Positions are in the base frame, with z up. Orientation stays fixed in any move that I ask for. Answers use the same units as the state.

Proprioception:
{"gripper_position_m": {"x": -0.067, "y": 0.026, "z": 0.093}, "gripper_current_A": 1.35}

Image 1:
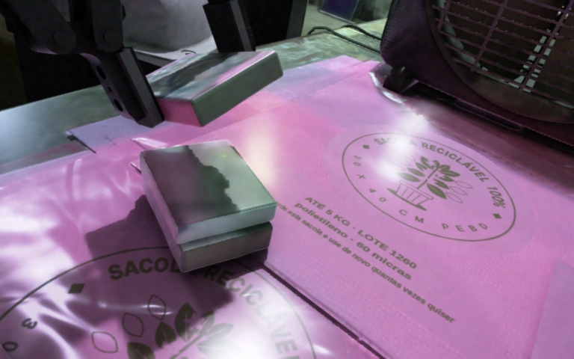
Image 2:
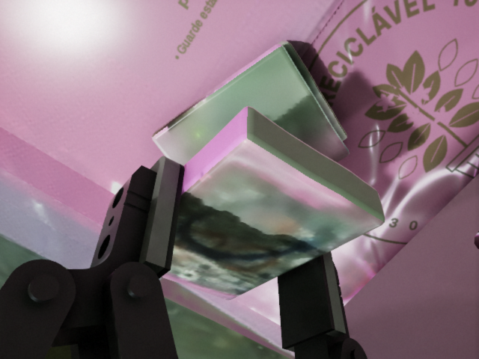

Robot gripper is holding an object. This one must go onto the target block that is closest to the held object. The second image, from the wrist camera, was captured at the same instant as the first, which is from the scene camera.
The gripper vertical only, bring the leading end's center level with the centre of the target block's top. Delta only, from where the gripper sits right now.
{"x": 0.000, "y": 0.000, "z": -0.047}
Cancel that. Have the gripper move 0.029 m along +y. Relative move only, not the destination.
{"x": 0.000, "y": 0.029, "z": 0.000}
